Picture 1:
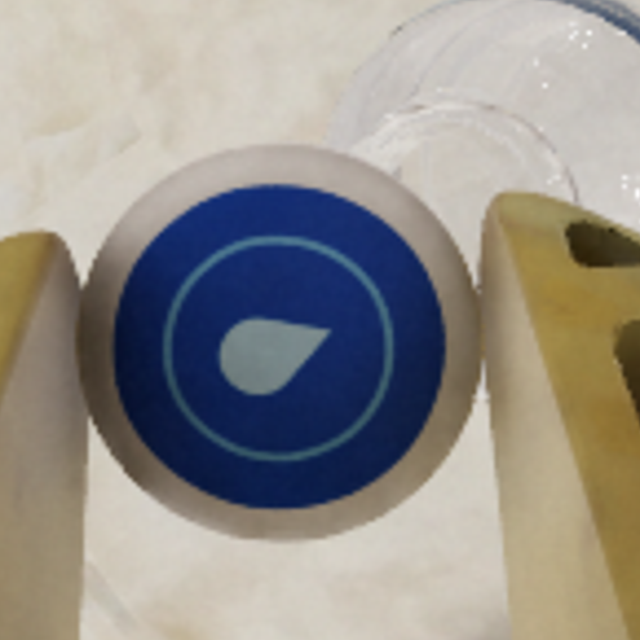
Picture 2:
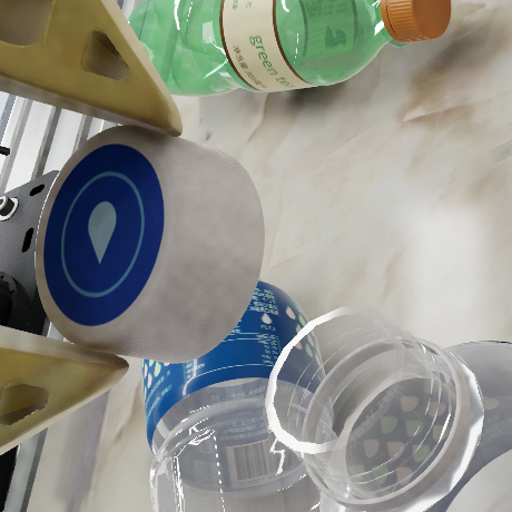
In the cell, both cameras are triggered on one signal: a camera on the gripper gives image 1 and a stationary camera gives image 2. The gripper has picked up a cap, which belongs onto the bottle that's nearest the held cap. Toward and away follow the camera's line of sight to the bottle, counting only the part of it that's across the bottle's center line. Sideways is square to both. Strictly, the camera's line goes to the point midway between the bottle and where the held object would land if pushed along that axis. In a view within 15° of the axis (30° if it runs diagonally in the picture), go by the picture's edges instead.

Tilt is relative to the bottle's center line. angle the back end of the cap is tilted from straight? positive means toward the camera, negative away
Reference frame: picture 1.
+21.8°
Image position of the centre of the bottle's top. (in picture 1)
[417, 243]
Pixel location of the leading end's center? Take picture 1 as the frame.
[284, 323]
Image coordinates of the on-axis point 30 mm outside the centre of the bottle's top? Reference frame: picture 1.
[312, 289]
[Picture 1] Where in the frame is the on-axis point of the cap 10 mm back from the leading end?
[280, 340]
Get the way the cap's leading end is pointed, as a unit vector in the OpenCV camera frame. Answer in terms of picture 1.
[0.03, -0.01, 1.00]
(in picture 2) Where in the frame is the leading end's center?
[184, 253]
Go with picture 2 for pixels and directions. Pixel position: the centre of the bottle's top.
[332, 376]
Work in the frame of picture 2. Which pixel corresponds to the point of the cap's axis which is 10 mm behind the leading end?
[130, 240]
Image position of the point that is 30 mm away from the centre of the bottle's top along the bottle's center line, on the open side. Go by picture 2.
[220, 278]
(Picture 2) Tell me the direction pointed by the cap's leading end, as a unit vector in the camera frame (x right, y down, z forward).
[0.68, 0.21, 0.71]
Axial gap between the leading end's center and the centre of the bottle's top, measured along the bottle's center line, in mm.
36.6 mm
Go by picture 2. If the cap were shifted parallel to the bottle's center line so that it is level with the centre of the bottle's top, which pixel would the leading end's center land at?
[324, 375]
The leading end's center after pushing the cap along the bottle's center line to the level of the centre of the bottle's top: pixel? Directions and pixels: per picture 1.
[418, 259]
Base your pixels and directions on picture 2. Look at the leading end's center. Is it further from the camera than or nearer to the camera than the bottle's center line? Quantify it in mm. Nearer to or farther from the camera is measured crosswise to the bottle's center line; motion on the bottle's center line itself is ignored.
1.7 mm further
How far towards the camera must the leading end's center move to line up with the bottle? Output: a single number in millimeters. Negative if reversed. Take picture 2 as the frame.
1.7
